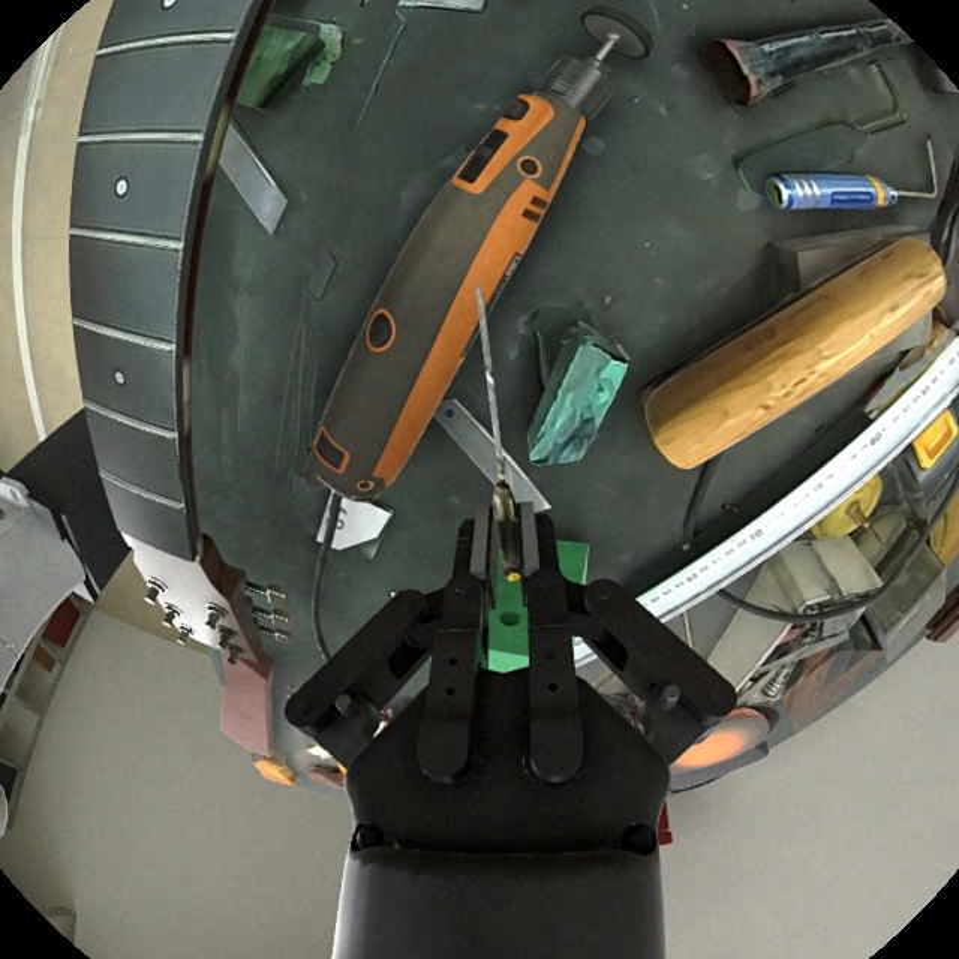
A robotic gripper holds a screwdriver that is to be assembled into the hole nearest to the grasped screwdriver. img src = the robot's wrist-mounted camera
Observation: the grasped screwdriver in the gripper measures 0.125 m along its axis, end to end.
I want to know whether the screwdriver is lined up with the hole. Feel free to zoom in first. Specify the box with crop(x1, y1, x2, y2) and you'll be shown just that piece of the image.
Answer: crop(430, 500, 590, 660)
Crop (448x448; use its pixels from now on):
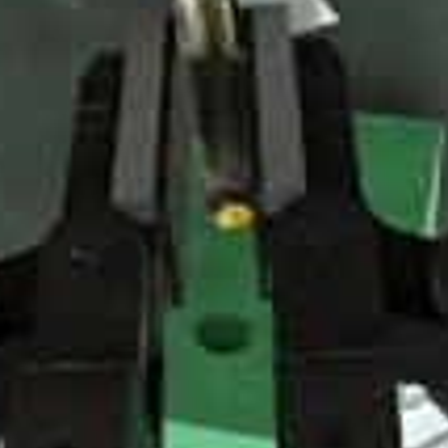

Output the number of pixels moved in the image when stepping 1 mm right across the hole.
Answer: 5.5

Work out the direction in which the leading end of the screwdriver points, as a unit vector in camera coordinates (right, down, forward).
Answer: [0.13, 0.83, 0.55]

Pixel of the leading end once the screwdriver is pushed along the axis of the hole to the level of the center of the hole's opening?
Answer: [242, 332]

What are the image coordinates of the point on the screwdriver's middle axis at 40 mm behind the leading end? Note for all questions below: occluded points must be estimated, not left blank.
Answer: [209, 18]

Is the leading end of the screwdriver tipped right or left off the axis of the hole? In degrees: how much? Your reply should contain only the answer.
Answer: right, 0.4°

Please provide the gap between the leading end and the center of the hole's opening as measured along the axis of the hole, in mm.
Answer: 32.3 mm

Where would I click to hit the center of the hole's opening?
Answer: [223, 333]

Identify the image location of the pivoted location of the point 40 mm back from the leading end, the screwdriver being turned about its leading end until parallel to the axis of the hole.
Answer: [211, 24]

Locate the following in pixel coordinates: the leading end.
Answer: [231, 216]
